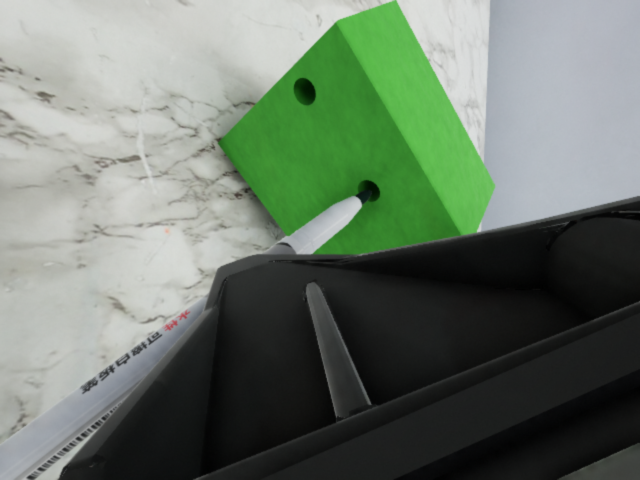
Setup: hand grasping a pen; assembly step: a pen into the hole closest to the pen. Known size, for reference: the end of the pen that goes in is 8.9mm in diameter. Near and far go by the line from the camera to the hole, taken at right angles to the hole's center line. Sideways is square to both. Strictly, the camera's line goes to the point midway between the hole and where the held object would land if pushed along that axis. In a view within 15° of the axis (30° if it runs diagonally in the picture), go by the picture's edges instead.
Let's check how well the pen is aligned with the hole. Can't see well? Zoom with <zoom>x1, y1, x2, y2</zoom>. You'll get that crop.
<zoom>320, 150, 420, 250</zoom>
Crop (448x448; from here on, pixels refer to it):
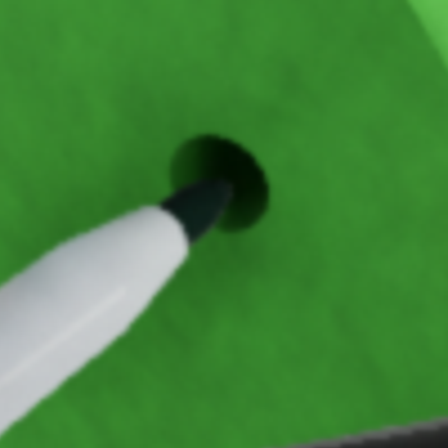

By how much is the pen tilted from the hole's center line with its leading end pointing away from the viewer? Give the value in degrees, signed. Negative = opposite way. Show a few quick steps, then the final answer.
Leading end at (226, 185)
20 mm back along its center line: (72, 303)
If it were straight, that would be at (116, 310)
The difference has a component of 28.3 px away from the viewer
At about 8.99 px/mm, that's 28.3 / 8.99 = 3.1 mm
Its back end leans asin(3.1 / 20) = 9° that way, so its leading end points toward the viewer
=> -9

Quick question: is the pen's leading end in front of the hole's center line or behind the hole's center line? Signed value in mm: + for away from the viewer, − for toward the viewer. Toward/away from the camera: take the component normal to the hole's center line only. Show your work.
Leading end at (226, 185), hole at (218, 184)
Gap along the axis ≈ 4.3 mm
Pushed straight in, it lands at (247, 161)
Its miss has a component of 36.0 px toward the viewer
Scale that way ≈ 9.05 px/mm
Offset = 36.0 / 9.05 = 4.0 mm
=> -4.0

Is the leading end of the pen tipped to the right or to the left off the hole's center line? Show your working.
Leading end at (226, 185)
20 mm back along its center line: (72, 303)
If it were straight, that would be at (116, 310)
The difference has a component of 37.9 px to the left
At about 12.78 px/mm, that's 37.9 / 12.78 = 3.0 mm
Its back end leans asin(3.0 / 20) = 9° that way, so its leading end points to the right
=> Right

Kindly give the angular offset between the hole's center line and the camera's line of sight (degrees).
39
